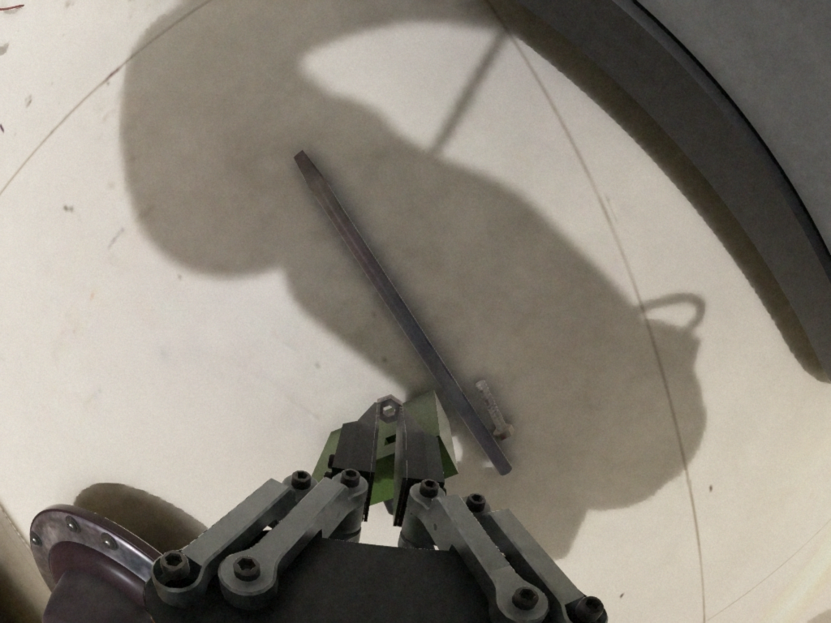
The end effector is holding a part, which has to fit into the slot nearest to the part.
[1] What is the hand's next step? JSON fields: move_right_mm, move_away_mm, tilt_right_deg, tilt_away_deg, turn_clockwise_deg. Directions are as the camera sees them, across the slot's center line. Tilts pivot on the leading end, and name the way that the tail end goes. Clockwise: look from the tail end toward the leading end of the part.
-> {"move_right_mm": -0.3, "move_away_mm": 2.5, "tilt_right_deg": -1, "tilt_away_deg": 7, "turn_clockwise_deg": -1}

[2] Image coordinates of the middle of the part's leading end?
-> x=394, y=419

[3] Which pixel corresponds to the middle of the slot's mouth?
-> x=401, y=435

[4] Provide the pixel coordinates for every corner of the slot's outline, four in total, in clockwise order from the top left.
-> x=385, y=438, x=418, y=424, x=418, y=432, x=384, y=446

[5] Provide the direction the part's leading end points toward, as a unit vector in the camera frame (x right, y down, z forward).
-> [0.37, 0.89, 0.25]

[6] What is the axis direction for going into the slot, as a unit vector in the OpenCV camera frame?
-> [0.41, 0.90, 0.14]

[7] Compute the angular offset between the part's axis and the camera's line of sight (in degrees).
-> 63°

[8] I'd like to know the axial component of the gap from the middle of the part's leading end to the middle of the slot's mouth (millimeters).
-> 9.4 mm

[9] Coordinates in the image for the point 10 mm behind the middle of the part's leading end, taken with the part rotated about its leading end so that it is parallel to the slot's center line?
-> x=383, y=399

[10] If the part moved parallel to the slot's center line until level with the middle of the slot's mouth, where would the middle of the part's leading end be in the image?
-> x=403, y=437
